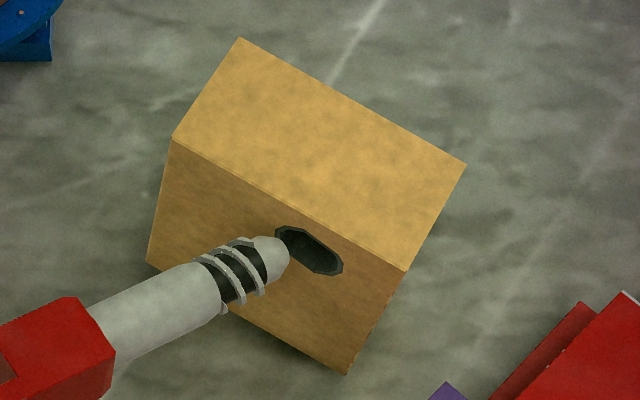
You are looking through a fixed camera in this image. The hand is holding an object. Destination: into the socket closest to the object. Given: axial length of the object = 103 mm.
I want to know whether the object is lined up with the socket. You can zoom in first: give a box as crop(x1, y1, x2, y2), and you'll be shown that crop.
crop(40, 60, 380, 400)
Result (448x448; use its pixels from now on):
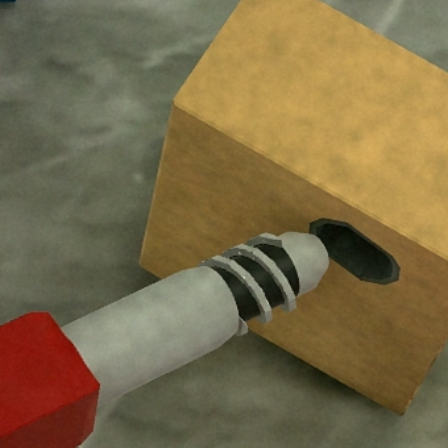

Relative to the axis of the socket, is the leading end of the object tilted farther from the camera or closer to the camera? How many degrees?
Farther, 6°

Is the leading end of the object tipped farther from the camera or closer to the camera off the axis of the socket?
Farther

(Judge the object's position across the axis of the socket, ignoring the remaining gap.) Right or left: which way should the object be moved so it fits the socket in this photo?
right

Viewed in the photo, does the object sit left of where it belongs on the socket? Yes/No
Yes

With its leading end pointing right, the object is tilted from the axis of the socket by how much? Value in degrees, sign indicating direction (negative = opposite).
29

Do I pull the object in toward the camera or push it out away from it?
Push it out away from the camera, 1.8 mm.

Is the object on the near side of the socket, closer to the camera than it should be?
Yes
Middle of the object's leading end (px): (318,251)
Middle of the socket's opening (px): (353,251)
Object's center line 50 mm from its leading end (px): (71,371)
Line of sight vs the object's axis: 63°
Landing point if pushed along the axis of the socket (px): (330,232)
